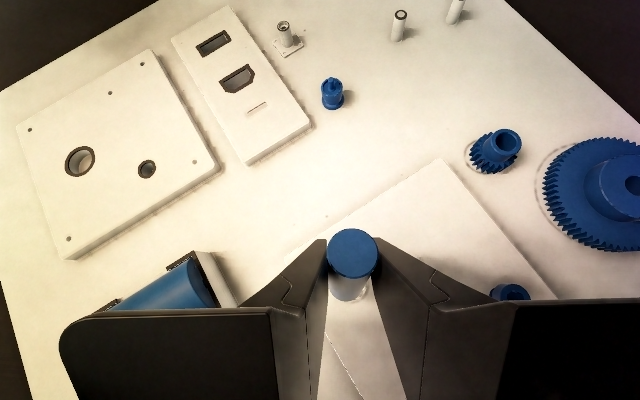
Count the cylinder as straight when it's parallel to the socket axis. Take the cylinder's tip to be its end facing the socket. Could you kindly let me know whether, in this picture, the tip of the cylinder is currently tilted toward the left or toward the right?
The tip is tilted toward the left.

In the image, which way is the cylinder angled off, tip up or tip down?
Tip down

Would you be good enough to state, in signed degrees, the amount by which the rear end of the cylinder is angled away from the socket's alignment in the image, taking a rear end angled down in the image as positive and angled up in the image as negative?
-13.0°

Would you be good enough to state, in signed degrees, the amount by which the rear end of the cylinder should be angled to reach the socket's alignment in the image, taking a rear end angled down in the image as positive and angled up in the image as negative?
+13.0°

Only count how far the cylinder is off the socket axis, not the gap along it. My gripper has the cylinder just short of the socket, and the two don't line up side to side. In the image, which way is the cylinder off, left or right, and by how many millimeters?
Left, 2 mm

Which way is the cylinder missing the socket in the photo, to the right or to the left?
It's missing it to the left.
